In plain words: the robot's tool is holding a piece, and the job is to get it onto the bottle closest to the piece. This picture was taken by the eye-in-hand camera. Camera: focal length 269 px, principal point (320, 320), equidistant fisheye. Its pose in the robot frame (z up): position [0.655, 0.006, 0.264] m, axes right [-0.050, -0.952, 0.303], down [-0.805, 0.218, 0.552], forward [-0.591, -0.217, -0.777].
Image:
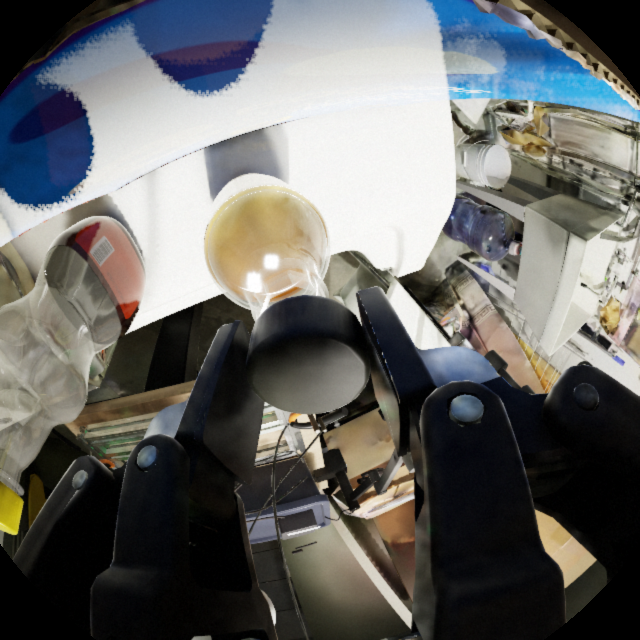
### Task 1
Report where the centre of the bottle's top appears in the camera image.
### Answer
(295, 316)

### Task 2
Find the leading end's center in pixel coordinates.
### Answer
(307, 343)

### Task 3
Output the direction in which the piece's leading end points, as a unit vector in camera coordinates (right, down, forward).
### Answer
[-0.04, -0.58, 0.81]

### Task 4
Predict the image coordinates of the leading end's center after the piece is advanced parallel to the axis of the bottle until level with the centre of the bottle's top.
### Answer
(293, 309)

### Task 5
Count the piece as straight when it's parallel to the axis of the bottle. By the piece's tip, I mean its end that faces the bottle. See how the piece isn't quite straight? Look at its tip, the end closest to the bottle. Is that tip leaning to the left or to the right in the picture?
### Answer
Right

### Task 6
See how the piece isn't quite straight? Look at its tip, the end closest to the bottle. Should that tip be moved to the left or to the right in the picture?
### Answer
Left

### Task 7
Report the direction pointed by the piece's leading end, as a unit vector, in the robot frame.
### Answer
[-0.01, -0.26, -0.97]

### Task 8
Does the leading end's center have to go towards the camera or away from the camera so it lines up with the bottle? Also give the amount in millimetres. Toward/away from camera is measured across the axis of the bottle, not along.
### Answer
away, 2.9 mm

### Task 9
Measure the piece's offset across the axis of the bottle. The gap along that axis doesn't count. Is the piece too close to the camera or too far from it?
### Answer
Too close

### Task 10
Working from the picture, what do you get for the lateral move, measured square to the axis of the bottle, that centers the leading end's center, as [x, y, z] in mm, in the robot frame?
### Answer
[-2.9, -0.4, 0.0]

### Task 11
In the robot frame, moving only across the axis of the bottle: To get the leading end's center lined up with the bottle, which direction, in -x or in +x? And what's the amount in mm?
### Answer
-x, 2.9 mm

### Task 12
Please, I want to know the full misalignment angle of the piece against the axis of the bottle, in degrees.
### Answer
15°
